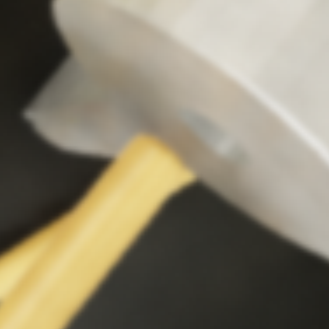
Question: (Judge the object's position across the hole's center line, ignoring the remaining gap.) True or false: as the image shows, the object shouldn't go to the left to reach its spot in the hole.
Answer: True

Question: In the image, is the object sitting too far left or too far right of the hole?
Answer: Left

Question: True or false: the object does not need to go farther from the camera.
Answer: False
